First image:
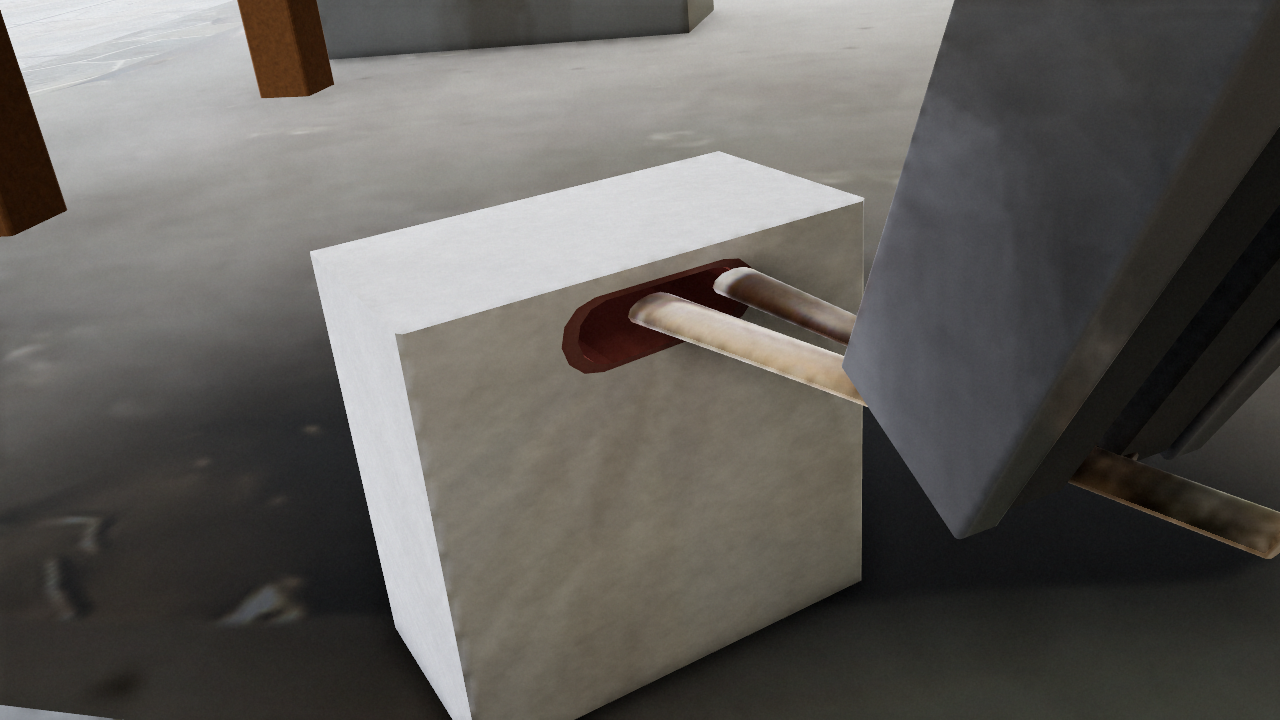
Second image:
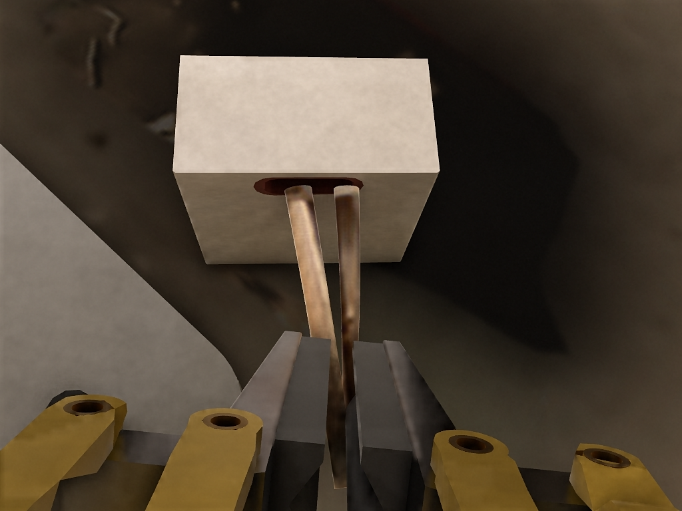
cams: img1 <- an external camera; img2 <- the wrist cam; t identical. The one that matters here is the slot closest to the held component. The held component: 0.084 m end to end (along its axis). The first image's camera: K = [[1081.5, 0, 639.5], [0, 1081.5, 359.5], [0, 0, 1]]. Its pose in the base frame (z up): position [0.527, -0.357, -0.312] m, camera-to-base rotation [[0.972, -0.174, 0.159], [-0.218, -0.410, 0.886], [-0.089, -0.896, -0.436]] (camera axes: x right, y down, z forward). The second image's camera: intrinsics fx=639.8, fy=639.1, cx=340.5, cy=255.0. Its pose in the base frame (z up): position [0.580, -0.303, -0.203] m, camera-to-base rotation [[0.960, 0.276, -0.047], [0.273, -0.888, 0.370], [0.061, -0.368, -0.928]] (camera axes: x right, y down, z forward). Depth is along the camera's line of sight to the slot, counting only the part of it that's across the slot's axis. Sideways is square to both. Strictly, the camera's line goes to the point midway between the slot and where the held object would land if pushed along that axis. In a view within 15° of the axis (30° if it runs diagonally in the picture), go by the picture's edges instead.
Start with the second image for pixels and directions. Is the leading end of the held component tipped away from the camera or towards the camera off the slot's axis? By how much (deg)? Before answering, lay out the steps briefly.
If it were straight, the held component would be seen about 62° from end-on
It's seen about 60° from end-on
Its tail end leans 62 - 60 = 2° towards the camera, so its leading end points away from the camera
Final answer: Away, 2°
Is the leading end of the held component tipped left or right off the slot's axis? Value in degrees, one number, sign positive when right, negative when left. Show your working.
Leading end at (321, 186)
50 mm back along its center line: (339, 350)
If it were straight, that would be at (326, 353)
The difference has a component of 12.3 px right
At about 3.76 px/mm, that's 12.3 / 3.76 = 3.3 mm
Its tail end leans asin(3.3 / 50) = 4° that way, so its leading end points left
Final answer: -4
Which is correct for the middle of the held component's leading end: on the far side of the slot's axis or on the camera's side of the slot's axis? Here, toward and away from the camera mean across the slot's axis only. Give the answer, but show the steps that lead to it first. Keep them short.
The second image: leading end at (321, 186), slot at (308, 186)
The first image: leading end at (689, 293), slot at (663, 315)
Let g be the gap along the axis, d the offset away from the second image's camera, and s the offset to the right in the second image
s ≈ 3.8 mm
In the second image it looks 0.1 mm out along the axis: 0.89 g + 0.47 d - 0.01 s = 0.1
In the first image it looks -4.6 mm across the axis (down is positive): 0.73 d - 0.69 s = -4.6
Solving: g = 1.6 mm, d = -2.7 mm
Final answer: Camera's side
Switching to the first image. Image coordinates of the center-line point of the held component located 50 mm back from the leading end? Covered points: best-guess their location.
(966, 402)
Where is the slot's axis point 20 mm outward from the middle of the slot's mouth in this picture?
(744, 361)
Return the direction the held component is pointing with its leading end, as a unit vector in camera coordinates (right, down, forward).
[-0.56, -0.28, 0.78]
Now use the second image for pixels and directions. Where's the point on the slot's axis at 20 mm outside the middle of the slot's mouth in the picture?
(310, 248)
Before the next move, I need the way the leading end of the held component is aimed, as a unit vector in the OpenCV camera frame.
[-0.10, -0.91, 0.40]
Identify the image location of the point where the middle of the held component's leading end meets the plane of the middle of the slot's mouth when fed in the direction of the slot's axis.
(321, 182)
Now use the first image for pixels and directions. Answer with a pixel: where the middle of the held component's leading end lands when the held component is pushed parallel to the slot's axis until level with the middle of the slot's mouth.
(683, 290)
